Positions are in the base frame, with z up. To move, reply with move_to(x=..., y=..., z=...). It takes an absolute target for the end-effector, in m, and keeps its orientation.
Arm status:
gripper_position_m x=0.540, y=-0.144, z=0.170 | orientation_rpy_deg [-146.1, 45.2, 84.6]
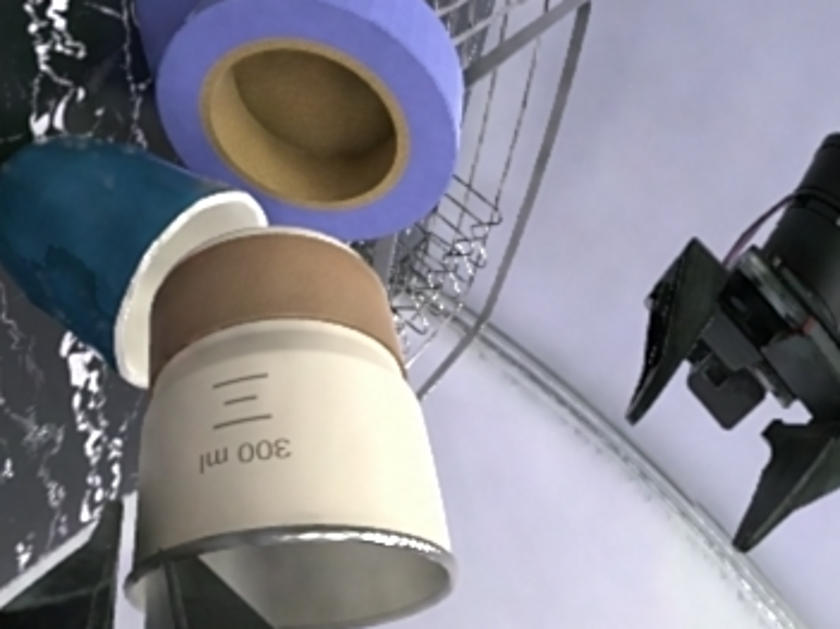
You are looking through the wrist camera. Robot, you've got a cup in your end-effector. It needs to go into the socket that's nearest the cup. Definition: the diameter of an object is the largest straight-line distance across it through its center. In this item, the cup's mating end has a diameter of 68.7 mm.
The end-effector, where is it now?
x=0.540, y=-0.144, z=0.170
